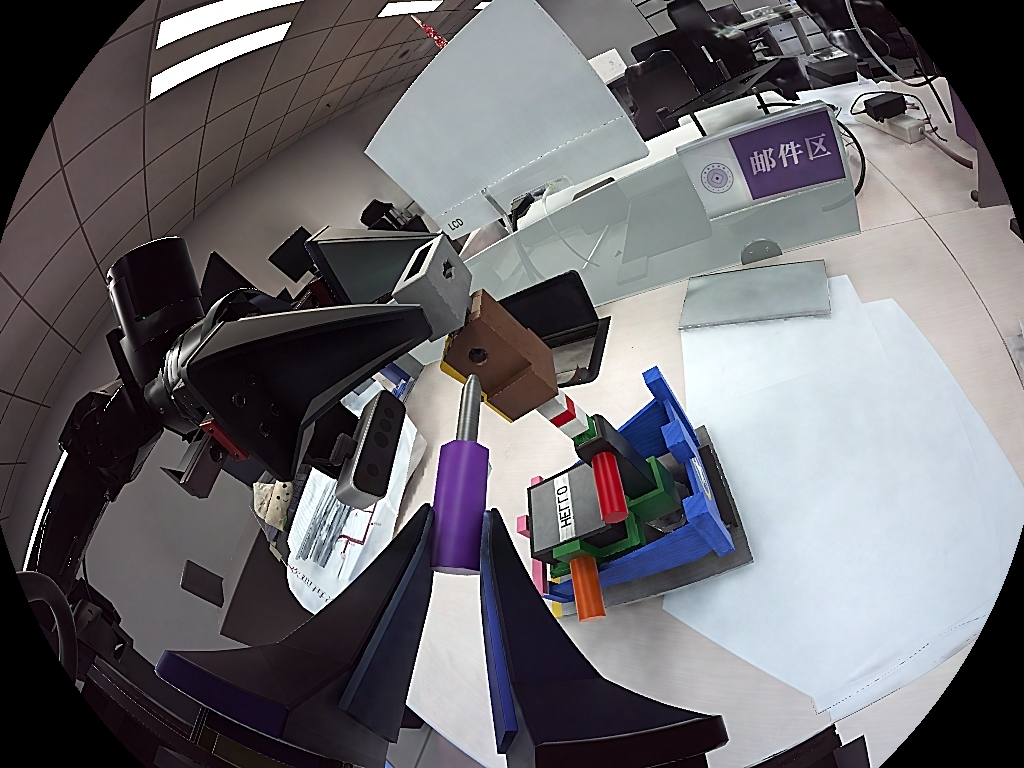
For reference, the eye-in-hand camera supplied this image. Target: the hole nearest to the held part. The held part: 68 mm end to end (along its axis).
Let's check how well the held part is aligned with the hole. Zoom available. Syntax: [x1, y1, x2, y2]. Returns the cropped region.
[410, 310, 570, 470]
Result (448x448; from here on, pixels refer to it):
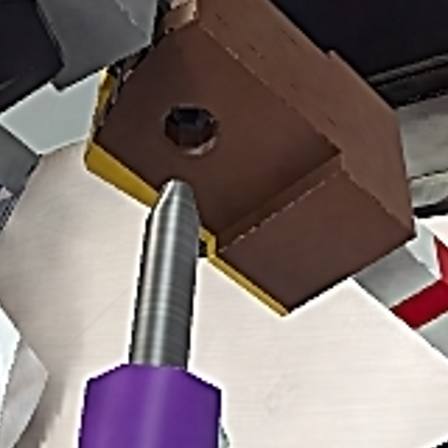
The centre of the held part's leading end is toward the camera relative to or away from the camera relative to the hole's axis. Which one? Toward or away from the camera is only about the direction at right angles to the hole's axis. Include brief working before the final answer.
Leading end at (177, 188), hole at (188, 130)
Gap along the axis ≈ 18.1 mm
Pushed straight in, it lands at (185, 105)
Its miss has a component of 24.9 px toward the camera
Scale that way ≈ 5.52 px/mm
Offset = 24.9 / 5.52 = 4.5 mm
Final answer: Toward
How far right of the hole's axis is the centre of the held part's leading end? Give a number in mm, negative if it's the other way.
-0.9
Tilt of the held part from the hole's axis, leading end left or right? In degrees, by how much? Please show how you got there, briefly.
Leading end at (177, 188)
30 mm back along its center line: (155, 395)
If it were straight, that would be at (161, 369)
The difference has a component of 5.0 px left
At about 9.02 px/mm, that's 5.0 / 9.02 = 0.6 mm
Its back end leans asin(0.6 / 30) = 1° that way, so its leading end points right
Final answer: Right, 1°
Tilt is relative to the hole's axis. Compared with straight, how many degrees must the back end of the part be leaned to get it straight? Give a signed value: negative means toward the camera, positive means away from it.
-10°
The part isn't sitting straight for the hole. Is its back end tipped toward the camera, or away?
Away
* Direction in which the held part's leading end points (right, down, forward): [0.02, -0.79, 0.61]
